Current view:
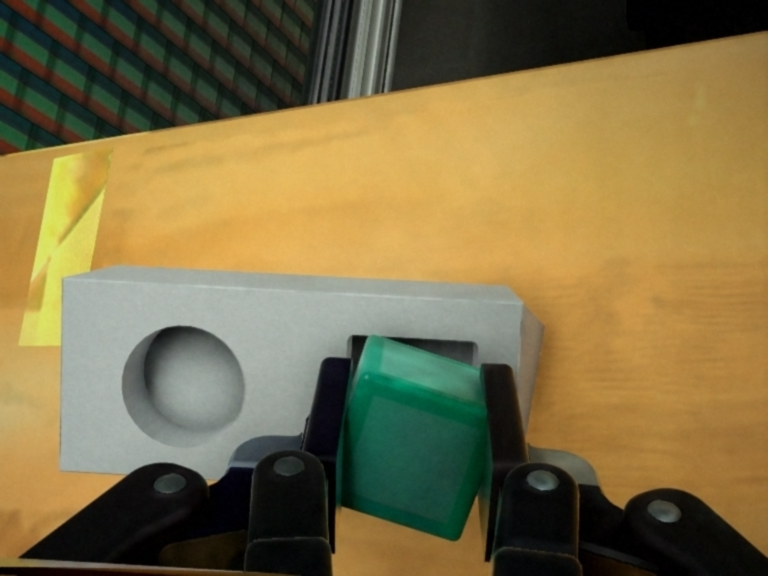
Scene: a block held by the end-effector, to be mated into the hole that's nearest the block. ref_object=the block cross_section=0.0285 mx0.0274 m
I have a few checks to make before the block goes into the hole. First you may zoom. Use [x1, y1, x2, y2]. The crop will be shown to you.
[270, 260, 540, 530]
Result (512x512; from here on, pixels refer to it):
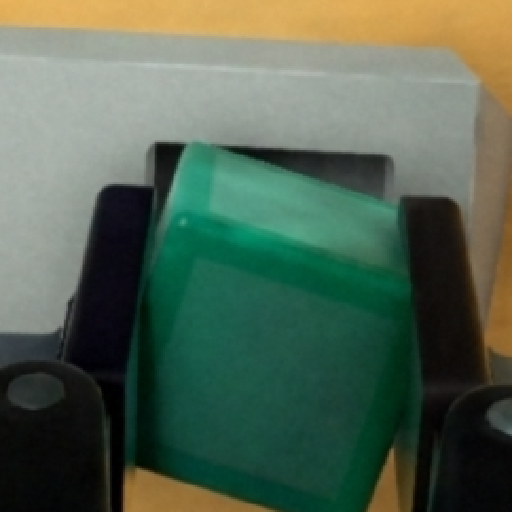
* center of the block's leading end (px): (268, 281)
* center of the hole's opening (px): (264, 265)
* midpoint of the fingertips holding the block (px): (271, 260)
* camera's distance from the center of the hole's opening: 21.1 cm
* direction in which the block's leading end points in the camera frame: [0.03, -0.21, 0.98]
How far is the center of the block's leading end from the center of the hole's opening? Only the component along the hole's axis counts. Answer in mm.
Hard to tell from nearly end-on: roughly 3 to 25 mm. A side view would settle it.
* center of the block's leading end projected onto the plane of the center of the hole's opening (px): (269, 265)
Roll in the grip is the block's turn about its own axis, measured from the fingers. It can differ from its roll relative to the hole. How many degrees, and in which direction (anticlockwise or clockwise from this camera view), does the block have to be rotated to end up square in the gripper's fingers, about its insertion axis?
15°, anticlockwise
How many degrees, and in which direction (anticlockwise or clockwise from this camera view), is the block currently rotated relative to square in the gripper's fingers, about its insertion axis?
15°, clockwise
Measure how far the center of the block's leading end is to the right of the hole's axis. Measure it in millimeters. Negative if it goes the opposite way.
0.5
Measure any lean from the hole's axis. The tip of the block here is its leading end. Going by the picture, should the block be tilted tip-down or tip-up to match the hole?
tip-down
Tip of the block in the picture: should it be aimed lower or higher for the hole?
lower
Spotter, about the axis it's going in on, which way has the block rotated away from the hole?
Clockwise
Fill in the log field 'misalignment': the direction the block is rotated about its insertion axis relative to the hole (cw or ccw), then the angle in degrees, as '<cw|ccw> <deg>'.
cw 15
